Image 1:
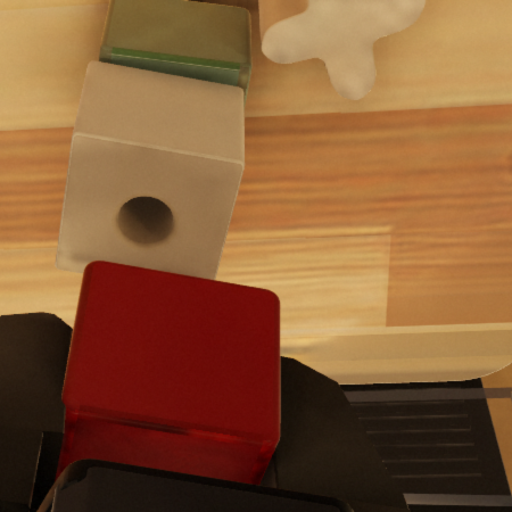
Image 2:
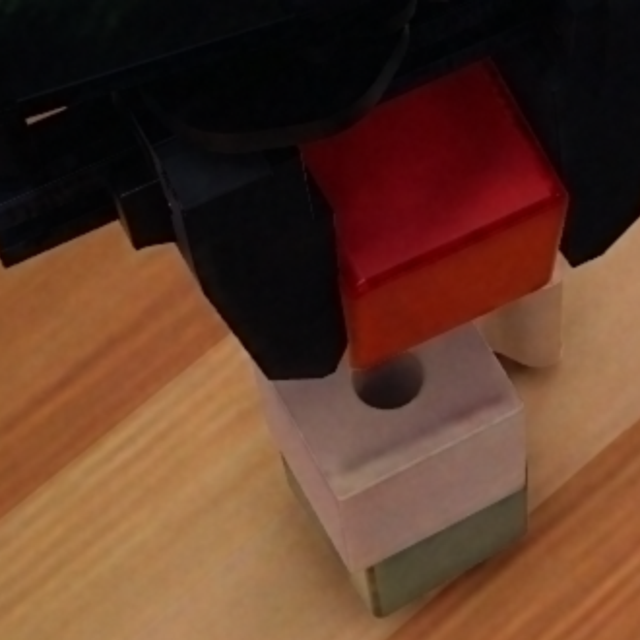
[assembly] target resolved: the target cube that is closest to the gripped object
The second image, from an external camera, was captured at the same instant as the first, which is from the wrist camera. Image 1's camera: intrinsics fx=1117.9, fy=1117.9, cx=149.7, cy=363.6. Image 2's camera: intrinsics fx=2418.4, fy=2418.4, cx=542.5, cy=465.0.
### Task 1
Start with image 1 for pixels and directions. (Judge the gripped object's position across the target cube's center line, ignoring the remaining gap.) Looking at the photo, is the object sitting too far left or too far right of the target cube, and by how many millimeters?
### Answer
Too far right, 5.2 mm
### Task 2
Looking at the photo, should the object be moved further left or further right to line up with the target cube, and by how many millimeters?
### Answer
Further left, 5.2 mm
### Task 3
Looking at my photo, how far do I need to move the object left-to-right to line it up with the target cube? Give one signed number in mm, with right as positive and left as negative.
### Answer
-5.2 mm
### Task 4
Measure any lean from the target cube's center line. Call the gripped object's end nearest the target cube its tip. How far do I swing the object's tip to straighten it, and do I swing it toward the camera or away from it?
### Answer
8.8°, away from the camera
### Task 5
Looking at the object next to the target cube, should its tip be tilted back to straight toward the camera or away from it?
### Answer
Its tip should be tilted back away from the camera.
